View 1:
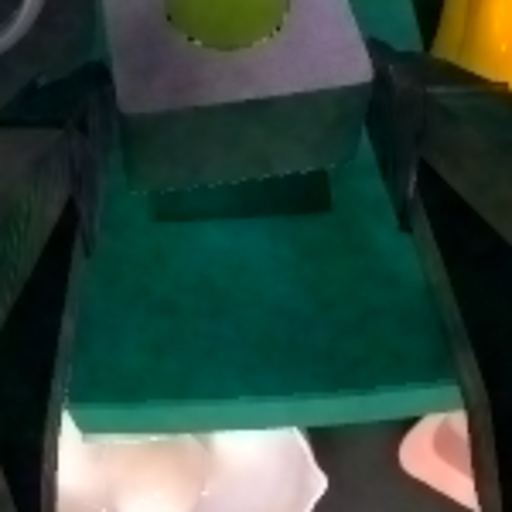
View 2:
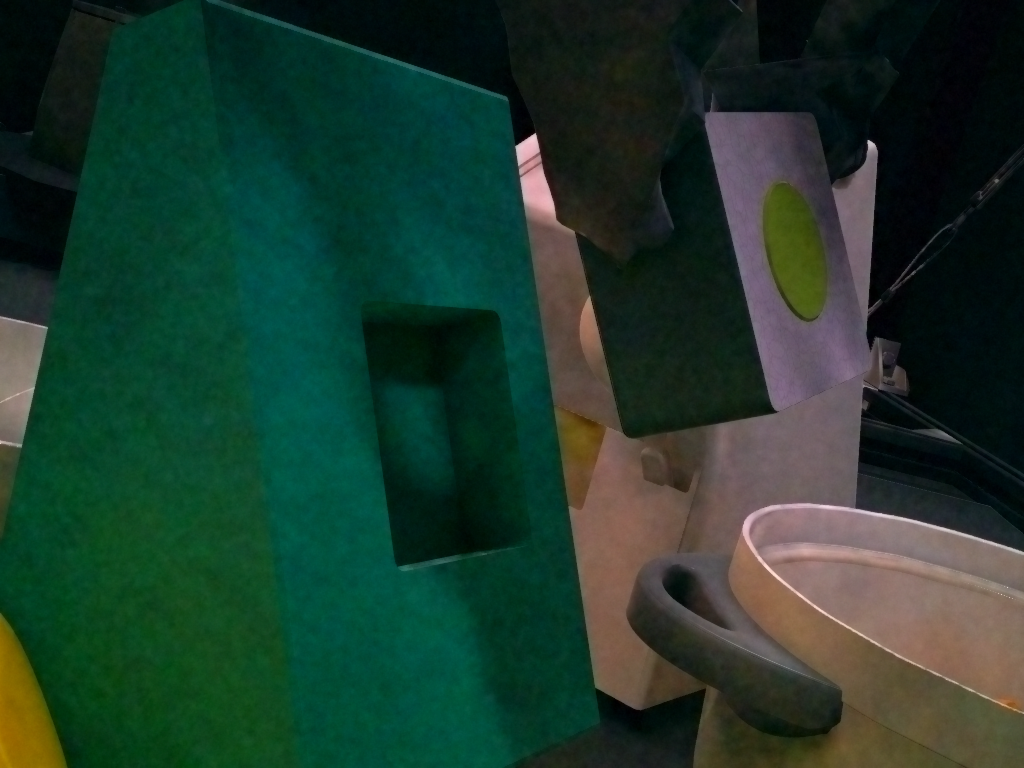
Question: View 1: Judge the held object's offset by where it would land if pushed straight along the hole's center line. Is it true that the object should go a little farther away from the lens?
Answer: Yes
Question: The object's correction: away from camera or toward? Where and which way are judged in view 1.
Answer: Away from the camera.
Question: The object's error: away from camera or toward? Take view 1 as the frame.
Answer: Toward the camera.
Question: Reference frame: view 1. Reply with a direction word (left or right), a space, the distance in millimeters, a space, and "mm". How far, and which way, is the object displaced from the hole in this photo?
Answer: left 2.0 mm
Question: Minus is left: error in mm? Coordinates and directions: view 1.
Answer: -2.0 mm
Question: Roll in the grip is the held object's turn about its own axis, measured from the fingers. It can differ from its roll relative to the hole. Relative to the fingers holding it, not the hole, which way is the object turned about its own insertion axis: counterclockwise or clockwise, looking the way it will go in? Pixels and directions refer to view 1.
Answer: Counterclockwise
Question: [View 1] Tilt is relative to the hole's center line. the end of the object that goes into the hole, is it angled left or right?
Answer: left
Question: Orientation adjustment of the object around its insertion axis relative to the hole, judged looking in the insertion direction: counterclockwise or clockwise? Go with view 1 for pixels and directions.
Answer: clockwise
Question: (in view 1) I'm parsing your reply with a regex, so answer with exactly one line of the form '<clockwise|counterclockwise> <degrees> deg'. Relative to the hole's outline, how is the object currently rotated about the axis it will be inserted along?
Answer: counterclockwise 8 deg
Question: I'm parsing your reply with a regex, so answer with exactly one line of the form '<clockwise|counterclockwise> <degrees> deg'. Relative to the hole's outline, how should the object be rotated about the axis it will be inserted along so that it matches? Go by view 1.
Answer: clockwise 8 deg
